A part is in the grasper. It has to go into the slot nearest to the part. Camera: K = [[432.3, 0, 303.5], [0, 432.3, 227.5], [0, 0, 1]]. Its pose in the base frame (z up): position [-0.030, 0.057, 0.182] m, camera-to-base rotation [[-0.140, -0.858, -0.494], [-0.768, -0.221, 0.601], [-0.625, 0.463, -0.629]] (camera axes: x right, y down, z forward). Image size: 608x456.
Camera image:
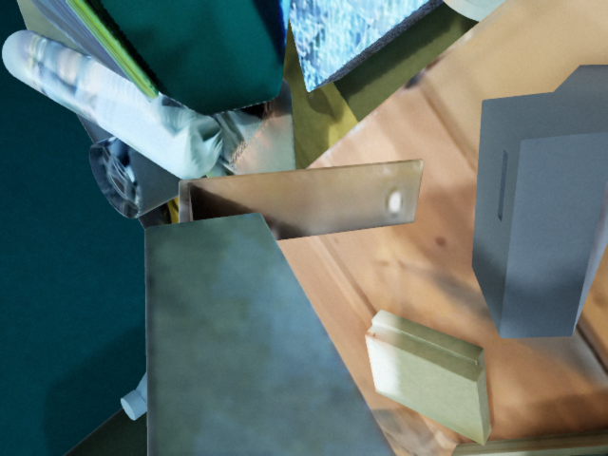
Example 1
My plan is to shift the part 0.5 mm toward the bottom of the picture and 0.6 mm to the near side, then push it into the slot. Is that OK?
Not yet. That move goes the wrong way. Tilt the part's rear end 21.9° to the far side, pivoting on its leading end. Shift the part 0.5 mm toward the bottom of the picture and 0.6 mm to the far side. Then slide it straight in.
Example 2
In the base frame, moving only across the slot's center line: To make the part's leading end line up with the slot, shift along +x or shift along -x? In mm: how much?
-x, 0.7 mm
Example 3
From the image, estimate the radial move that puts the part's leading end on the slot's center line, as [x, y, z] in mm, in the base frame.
[-0.7, 0.1, -0.2]
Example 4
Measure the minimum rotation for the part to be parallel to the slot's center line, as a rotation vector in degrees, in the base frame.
[-20, -5, 8]
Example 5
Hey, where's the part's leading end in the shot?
[418, 191]
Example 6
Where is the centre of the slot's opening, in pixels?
[502, 186]
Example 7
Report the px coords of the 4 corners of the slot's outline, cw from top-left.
[503, 149], [508, 154], [501, 222], [497, 215]
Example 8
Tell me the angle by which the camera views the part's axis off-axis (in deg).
62.0°
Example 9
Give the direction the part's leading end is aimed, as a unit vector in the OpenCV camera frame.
[0.97, -0.10, 0.22]
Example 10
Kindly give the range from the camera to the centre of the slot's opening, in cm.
13.0 cm
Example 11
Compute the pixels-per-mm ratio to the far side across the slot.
1.1
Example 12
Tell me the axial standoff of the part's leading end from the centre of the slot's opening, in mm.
22.4 mm
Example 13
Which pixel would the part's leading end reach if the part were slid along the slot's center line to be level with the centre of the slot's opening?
[503, 184]
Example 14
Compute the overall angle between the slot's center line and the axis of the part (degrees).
21.9°
